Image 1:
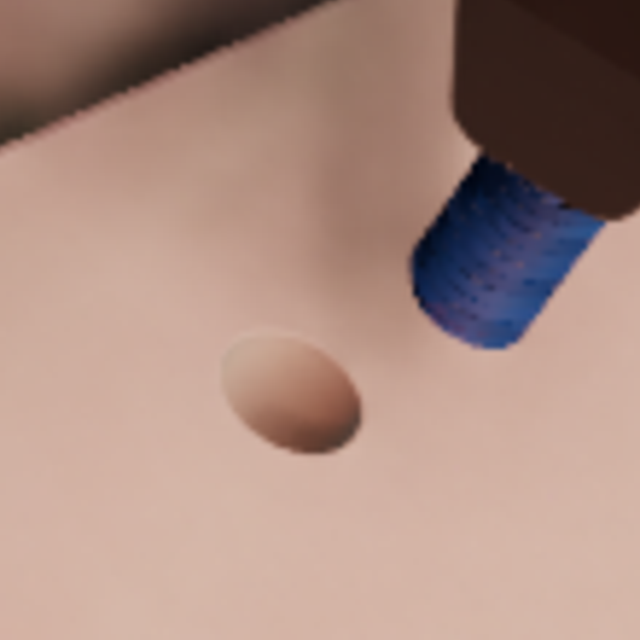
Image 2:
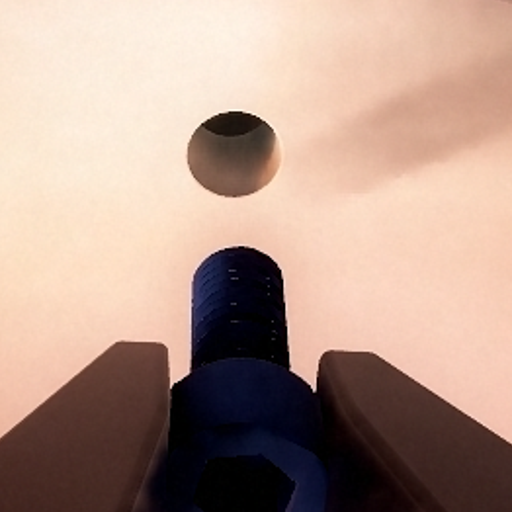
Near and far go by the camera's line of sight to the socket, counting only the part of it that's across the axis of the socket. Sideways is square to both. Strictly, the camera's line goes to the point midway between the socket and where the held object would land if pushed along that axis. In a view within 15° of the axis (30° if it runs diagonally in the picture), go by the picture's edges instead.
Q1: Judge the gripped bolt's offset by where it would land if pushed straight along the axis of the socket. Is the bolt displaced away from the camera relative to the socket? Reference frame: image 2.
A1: Yes
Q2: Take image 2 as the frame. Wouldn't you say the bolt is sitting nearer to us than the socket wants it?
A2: No
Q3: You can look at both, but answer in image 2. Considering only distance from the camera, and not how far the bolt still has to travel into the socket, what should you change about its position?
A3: Move it closer to the camera
